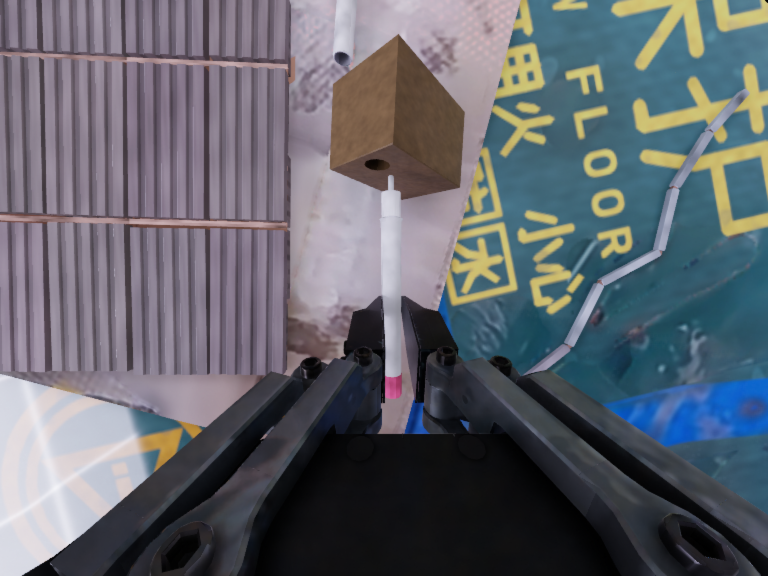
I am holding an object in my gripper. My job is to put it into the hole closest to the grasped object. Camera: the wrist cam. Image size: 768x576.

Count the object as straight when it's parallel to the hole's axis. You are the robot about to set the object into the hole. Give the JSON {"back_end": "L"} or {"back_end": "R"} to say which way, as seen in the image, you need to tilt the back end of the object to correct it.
{"back_end": "L"}
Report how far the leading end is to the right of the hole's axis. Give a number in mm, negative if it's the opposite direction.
6.9
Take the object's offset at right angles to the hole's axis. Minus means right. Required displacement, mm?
6.9 mm
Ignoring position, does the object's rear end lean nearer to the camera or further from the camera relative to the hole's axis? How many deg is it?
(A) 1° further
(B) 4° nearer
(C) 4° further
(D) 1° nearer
C
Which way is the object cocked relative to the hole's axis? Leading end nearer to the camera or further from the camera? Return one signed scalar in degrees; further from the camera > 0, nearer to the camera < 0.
-4
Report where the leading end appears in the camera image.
[390, 174]
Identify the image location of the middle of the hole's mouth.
[377, 165]
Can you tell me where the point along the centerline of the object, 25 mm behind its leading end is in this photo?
[391, 226]
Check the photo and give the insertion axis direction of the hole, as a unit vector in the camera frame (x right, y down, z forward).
[0.05, -1.00, -0.04]
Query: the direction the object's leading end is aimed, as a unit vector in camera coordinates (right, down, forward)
[-0.01, -0.99, -0.12]
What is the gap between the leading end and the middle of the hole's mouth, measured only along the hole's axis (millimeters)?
3.7
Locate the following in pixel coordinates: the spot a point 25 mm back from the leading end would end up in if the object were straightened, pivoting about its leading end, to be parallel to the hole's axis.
[388, 226]
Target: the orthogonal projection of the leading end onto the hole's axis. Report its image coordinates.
[376, 172]
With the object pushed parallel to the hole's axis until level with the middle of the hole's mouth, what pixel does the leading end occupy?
[391, 167]
